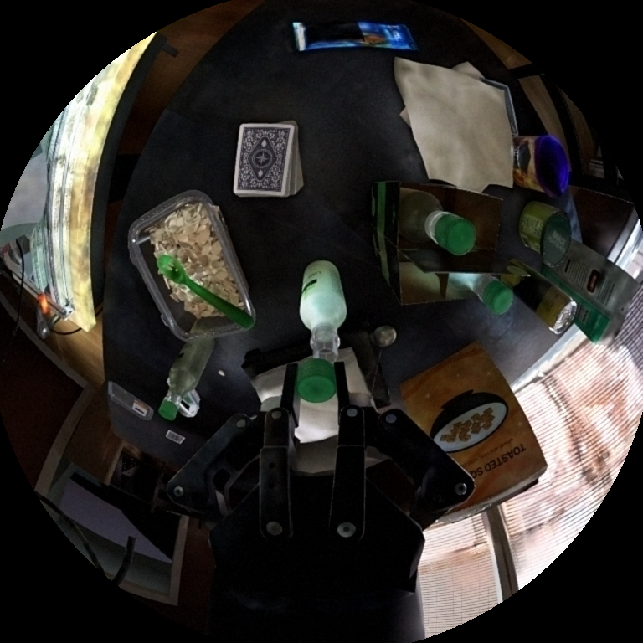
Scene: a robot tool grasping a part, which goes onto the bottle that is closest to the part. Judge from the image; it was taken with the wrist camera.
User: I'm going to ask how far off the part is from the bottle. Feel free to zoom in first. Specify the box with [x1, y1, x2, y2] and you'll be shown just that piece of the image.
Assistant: [270, 290, 380, 400]
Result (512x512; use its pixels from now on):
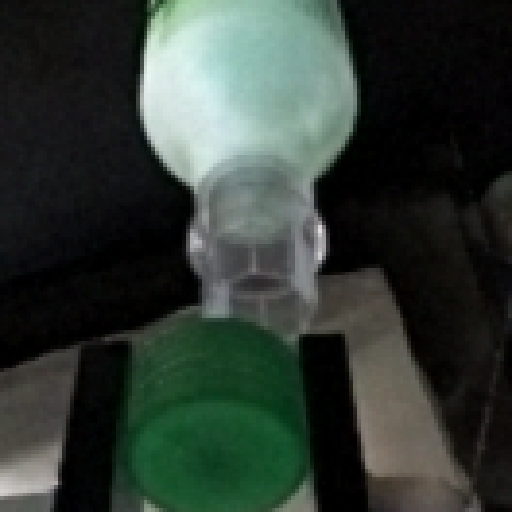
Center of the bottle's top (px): (259, 311)
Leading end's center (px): (217, 381)
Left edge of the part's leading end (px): (131, 382)
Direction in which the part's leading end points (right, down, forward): [-0.01, -0.43, 0.90]
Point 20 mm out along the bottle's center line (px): (264, 398)
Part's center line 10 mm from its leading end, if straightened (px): (218, 434)
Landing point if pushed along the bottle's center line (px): (216, 256)
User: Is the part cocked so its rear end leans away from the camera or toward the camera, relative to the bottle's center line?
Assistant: Toward
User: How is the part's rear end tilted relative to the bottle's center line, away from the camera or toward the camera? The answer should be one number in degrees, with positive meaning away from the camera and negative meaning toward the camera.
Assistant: -9.4
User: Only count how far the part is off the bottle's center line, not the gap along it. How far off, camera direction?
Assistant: 12.9 mm too close to the camera.
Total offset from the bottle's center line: 14.6 mm
